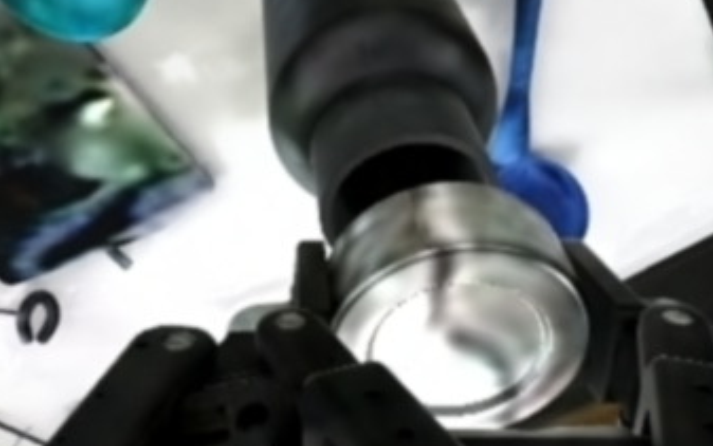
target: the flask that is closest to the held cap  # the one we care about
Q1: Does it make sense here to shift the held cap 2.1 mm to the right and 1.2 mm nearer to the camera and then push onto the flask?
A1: No. That move goes the wrong way. Tilt the held cap's back end 2° to the right and 7° further from the camera, pivoting on its leading end. Shift the held cap 2.1 mm to the left and 1.2 mm nearer to the camera. Then slide it straight on.
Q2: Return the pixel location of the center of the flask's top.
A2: (410, 211)
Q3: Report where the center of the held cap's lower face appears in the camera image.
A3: (441, 283)
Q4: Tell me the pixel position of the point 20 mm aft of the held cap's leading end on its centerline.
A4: (456, 343)
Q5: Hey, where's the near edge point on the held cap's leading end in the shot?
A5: (413, 185)
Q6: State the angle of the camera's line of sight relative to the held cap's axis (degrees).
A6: 40°
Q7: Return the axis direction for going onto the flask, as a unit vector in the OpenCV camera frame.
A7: [-0.12, -0.66, 0.74]
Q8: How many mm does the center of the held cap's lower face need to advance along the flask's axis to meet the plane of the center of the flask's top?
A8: 26.8 mm
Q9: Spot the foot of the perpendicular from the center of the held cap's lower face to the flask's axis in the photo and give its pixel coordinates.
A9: (431, 282)
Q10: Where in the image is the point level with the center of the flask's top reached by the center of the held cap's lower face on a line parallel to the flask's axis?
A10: (419, 212)
